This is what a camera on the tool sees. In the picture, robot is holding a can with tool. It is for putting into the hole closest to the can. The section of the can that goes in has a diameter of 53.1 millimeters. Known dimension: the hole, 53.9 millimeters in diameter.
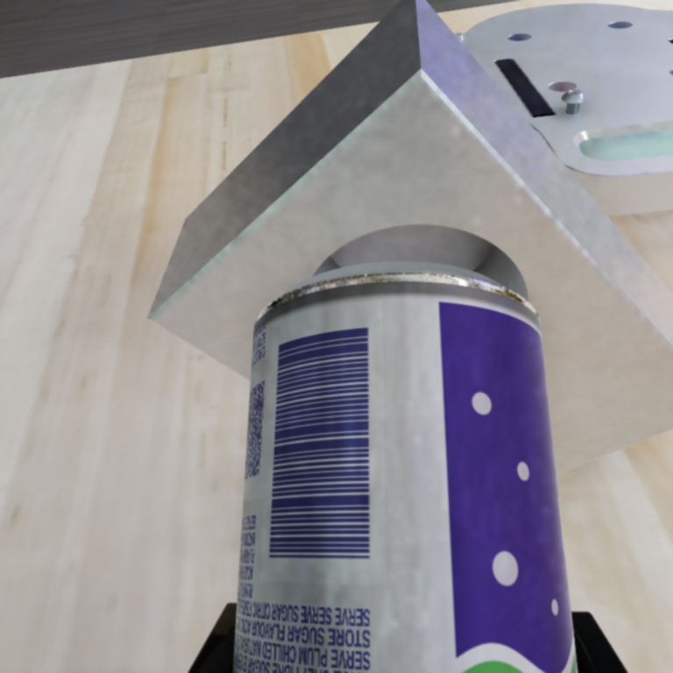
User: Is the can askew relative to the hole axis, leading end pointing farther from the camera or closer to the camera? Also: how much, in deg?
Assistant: 24 degrees closer
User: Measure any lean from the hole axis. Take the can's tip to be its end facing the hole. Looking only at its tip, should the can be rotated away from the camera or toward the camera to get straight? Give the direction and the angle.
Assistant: Away from the camera, 24°
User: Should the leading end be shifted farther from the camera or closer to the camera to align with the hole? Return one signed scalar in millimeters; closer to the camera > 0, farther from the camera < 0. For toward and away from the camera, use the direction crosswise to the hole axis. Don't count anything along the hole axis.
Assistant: -23.2
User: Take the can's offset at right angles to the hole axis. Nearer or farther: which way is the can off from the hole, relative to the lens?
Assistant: Nearer
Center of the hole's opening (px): (414, 315)
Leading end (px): (393, 311)
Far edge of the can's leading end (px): (396, 348)
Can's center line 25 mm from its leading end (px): (396, 440)
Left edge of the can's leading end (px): (276, 314)
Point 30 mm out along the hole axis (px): (417, 414)
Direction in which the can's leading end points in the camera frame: [0.01, -0.94, 0.34]
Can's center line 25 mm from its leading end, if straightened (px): (394, 416)
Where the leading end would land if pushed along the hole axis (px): (393, 239)
